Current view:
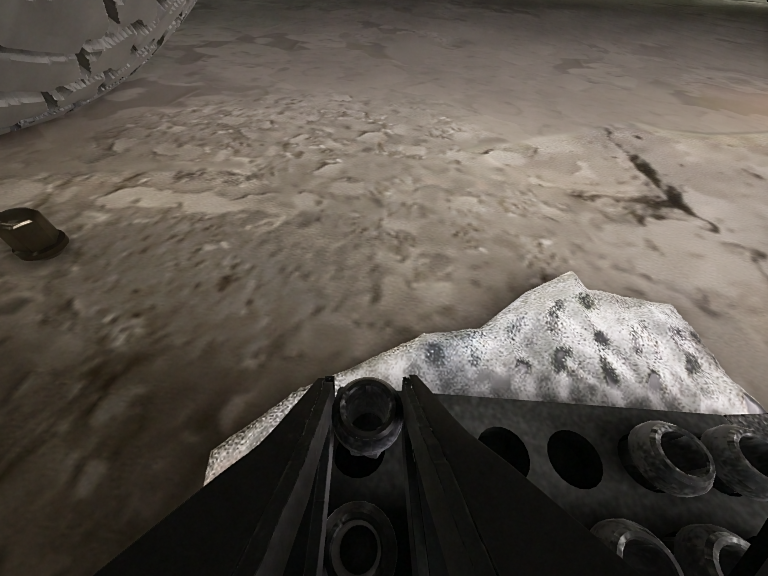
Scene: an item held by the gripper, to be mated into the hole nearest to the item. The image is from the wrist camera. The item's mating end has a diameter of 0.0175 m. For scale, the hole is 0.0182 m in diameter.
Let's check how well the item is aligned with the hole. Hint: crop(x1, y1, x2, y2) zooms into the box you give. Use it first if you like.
crop(280, 360, 440, 520)
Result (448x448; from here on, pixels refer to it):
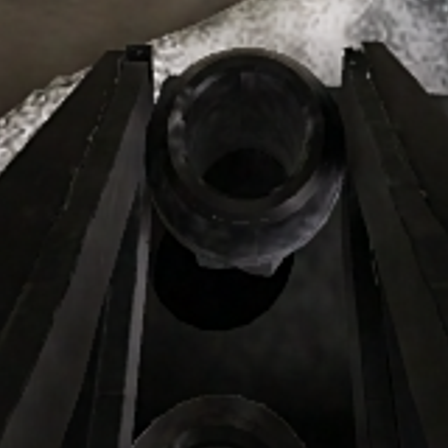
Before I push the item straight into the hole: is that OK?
No. Move the item 2.8 mm left and 4.3 mm down in the image. Then guide it straight in.
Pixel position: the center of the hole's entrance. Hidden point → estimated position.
(220,244)
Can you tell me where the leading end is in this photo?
(244,205)
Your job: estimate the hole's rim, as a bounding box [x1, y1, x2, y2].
[145, 168, 294, 330]
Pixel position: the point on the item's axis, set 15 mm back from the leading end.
(245,169)
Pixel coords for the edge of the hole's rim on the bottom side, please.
(216,331)
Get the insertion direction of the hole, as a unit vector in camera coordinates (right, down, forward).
[-0.05, 0.65, 0.76]
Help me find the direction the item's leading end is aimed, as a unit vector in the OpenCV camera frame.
[-0.05, 0.64, 0.76]
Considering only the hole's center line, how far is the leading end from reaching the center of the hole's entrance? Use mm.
Unclear from nearly end-on: about 0 to 5 mm. A look from the side would settle it.
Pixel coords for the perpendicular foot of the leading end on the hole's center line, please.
(220,242)
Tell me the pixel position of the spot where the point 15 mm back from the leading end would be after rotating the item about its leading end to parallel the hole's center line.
(245,168)
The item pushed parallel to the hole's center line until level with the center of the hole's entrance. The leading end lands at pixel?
(244,208)
